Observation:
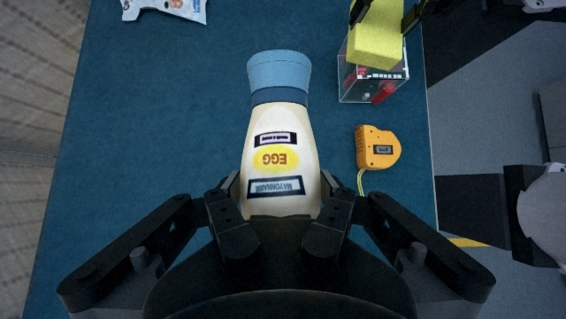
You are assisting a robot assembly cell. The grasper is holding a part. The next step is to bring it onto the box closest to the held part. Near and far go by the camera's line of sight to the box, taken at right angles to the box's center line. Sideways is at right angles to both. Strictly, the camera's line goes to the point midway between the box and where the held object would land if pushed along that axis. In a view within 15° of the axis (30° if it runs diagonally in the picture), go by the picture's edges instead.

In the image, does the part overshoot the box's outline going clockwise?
Yes.
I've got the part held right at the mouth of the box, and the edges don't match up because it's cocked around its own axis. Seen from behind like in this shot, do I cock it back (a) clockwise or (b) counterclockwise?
b
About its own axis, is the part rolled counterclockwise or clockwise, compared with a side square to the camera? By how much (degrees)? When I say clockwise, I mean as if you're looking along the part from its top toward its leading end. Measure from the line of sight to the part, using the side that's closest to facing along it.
counterclockwise, 28.7°
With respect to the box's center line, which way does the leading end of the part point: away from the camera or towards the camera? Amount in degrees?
towards, 3.5°
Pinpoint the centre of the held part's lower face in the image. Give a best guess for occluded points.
(368, 38)
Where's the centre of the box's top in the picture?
(381, 48)
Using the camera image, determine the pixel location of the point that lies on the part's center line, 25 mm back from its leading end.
(380, 23)
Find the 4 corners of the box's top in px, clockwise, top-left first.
(353, 18), (403, 19), (409, 80), (357, 79)
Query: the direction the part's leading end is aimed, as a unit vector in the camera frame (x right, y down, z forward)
[-0.12, 0.13, 0.98]
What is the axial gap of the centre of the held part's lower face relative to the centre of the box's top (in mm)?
4.4 mm
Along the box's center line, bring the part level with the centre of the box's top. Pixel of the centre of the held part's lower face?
(367, 41)
